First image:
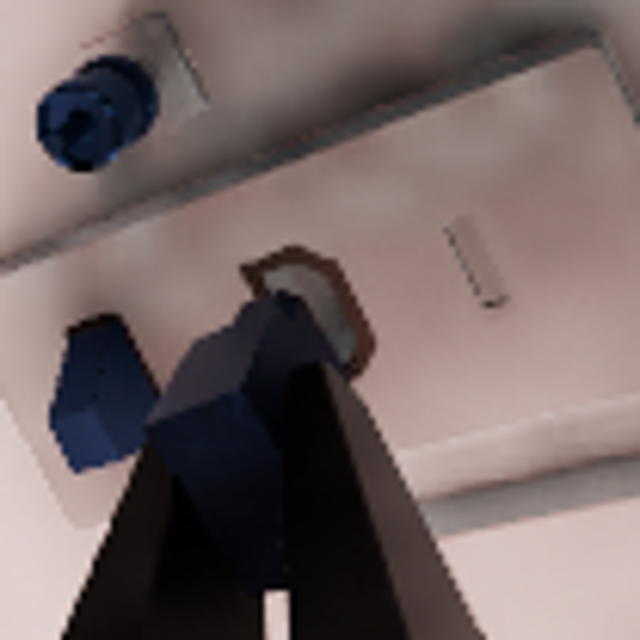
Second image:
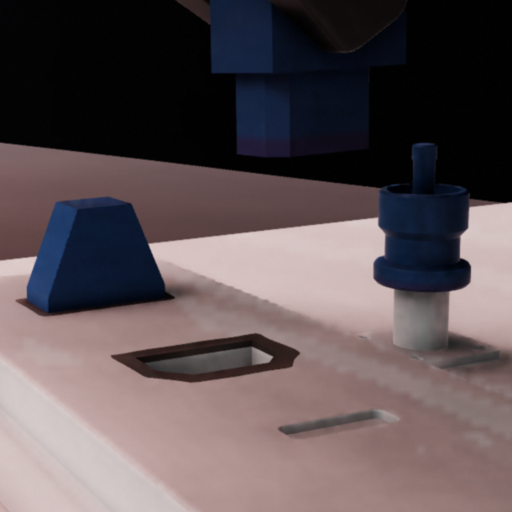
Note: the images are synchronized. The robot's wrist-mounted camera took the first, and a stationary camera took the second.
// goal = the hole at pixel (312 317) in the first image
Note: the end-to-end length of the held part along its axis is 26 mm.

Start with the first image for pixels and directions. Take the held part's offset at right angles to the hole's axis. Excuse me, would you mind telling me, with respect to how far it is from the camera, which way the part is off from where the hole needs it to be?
Too near the camera
